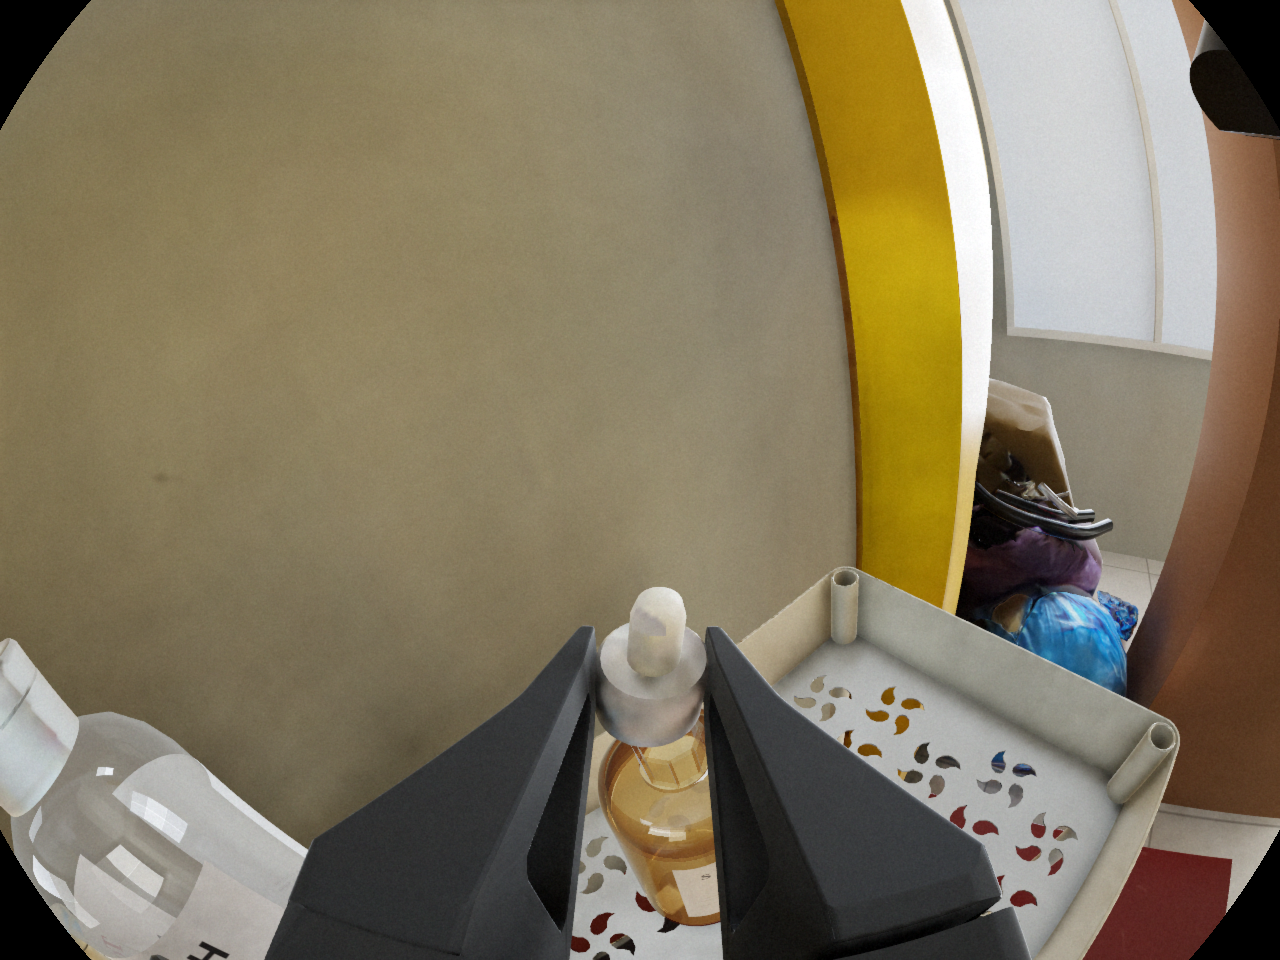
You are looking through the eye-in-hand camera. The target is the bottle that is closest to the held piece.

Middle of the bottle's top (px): [666, 733]
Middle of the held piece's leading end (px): [648, 701]
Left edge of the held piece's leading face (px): [595, 713]
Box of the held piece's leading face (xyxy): [594, 661, 701, 747]
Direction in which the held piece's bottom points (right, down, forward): [0.01, 0.86, 0.52]
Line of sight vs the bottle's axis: 36°
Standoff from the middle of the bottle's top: 19.3 mm
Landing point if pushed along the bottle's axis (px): [664, 746]
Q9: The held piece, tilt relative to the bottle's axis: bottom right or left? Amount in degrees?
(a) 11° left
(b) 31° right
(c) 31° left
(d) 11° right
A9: a
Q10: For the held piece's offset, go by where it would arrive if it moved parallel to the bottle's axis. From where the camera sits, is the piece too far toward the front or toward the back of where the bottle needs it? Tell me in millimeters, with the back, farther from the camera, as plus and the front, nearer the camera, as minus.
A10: -3.8 mm
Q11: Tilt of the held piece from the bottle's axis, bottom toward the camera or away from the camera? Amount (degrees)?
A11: Away, 8°
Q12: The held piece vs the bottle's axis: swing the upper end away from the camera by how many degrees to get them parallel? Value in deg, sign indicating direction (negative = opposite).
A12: 8
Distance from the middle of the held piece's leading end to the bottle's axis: 4.1 mm
